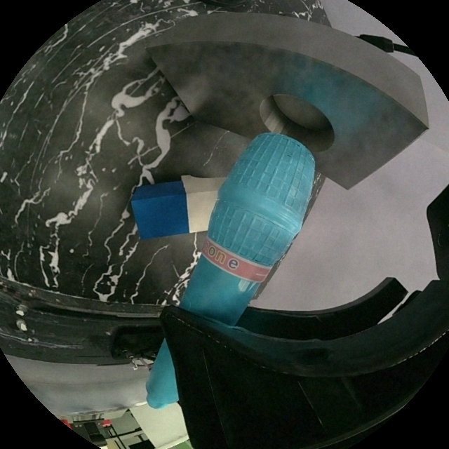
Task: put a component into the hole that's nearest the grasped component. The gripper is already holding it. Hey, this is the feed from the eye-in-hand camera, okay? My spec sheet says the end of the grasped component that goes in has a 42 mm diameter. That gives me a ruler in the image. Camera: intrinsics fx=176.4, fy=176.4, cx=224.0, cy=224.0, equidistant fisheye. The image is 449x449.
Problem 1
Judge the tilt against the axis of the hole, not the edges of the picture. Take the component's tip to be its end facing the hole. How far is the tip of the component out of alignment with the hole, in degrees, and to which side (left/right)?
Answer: 5 degrees, left
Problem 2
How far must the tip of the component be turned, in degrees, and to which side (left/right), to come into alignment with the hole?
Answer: 5 degrees, right
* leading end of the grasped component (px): (285, 150)
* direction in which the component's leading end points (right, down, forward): [0.43, -0.90, -0.04]
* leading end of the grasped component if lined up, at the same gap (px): (286, 142)
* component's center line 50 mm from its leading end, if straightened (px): (240, 229)
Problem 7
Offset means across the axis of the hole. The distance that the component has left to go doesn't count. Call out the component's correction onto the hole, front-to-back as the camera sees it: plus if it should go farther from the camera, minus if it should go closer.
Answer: -8.4 mm
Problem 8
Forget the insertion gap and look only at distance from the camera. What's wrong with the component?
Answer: Too far from the camera.
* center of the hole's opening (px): (295, 125)
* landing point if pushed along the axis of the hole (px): (294, 134)
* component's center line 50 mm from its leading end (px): (248, 233)
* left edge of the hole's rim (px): (259, 107)
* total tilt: 5 deg
